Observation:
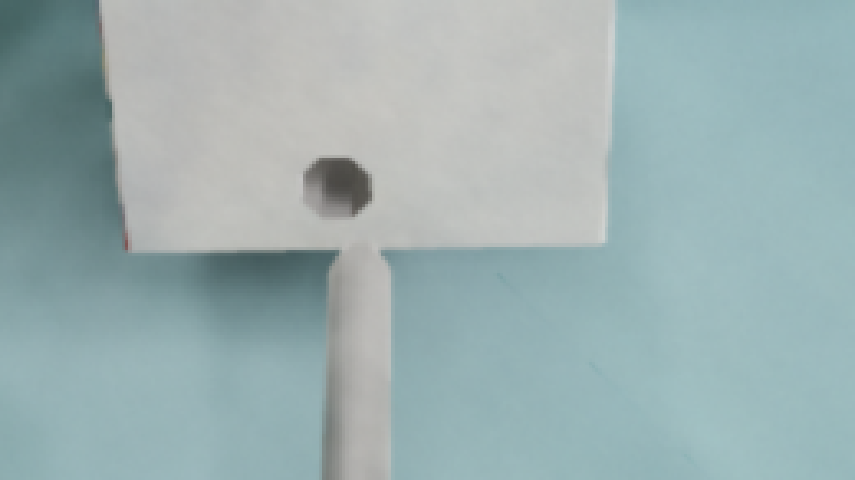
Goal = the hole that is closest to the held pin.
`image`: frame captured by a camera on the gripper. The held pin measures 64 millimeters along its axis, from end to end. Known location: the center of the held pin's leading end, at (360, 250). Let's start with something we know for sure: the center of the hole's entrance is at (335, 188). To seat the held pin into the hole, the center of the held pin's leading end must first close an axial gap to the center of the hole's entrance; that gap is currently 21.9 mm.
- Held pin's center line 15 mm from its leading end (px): (358, 365)
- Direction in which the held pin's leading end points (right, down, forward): [-0.03, -0.73, 0.68]
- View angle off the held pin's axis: 36°
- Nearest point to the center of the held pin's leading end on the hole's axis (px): (333, 328)
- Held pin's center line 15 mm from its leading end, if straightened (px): (360, 358)
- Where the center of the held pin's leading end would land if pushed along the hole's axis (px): (360, 112)
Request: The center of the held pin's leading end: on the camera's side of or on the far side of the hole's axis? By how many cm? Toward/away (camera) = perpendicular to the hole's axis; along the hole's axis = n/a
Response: 0.78 cm to the camera's side
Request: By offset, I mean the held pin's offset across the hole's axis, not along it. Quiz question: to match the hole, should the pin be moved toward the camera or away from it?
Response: Away from it
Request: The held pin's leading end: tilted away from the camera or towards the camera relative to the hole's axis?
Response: Towards
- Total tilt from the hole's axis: 3°
